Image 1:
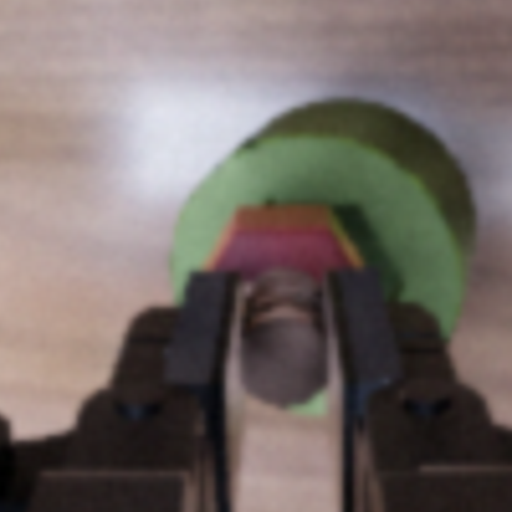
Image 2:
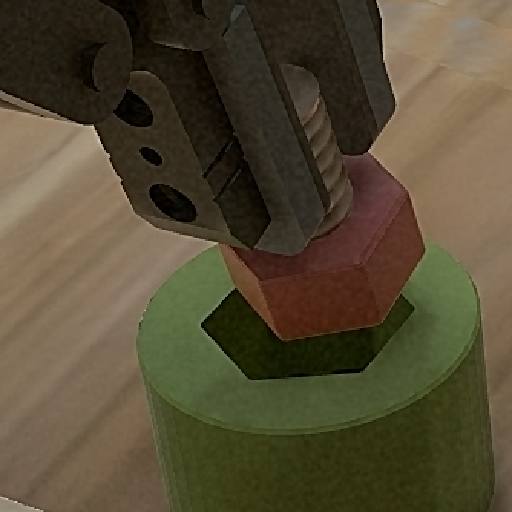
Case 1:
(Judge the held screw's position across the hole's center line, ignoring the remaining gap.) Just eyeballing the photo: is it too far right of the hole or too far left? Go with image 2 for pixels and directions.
It's too far right.

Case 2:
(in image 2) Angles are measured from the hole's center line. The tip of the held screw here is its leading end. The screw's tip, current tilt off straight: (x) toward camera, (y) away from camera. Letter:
y

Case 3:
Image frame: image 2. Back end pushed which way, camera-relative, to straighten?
Away from the camera.

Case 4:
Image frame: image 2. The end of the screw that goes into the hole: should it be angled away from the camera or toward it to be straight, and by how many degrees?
Toward the camera, 10°

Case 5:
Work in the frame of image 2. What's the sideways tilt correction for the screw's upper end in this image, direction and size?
Right, 8°

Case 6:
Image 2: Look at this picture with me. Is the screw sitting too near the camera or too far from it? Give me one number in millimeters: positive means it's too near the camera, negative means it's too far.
-1.0 mm

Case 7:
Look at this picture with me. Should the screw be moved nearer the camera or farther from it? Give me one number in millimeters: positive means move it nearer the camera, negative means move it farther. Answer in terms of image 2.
+1.0 mm

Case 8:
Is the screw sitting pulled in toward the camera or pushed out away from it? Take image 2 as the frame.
Pushed out away from the camera, 1.0 mm.
